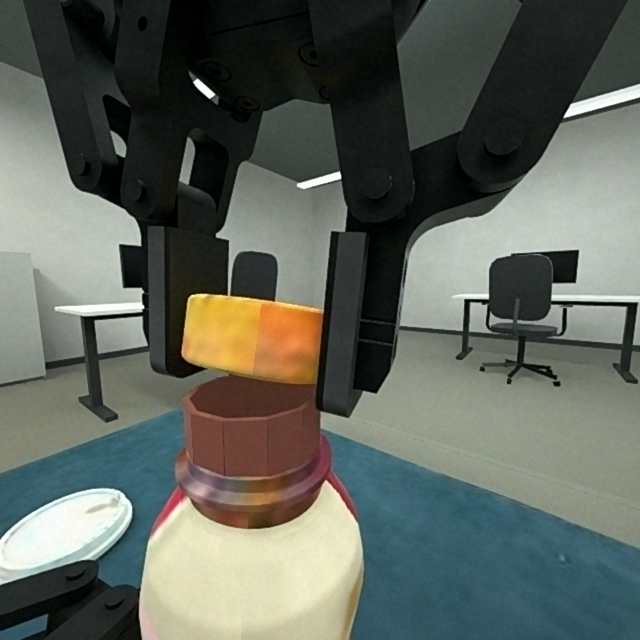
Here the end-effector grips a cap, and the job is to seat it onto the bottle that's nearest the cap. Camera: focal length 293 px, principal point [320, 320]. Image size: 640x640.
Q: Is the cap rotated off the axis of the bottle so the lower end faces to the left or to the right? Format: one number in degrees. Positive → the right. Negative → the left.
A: -9
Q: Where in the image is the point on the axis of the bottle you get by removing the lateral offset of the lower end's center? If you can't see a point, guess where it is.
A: [254, 370]
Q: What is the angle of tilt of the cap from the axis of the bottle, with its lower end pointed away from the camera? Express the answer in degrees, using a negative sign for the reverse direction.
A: -5
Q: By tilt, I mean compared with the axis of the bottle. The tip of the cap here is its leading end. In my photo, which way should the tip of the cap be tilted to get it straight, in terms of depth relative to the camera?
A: Away from the camera
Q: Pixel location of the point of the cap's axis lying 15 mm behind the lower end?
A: [270, 310]
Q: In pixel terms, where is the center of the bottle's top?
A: [255, 390]
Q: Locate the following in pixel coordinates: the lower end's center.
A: [263, 367]
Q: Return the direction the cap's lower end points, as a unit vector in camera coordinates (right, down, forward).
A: [-0.13, 0.99, 0.00]
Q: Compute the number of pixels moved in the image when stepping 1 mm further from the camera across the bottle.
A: 1.4
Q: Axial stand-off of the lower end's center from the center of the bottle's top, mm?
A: 5 mm
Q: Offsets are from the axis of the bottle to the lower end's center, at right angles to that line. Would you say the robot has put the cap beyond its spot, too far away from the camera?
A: Yes
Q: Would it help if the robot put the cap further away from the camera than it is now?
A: No
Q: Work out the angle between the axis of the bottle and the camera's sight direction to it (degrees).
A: 70°
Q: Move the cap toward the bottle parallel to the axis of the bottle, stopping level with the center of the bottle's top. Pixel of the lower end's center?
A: [263, 386]
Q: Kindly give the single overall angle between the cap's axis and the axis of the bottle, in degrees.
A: 11°
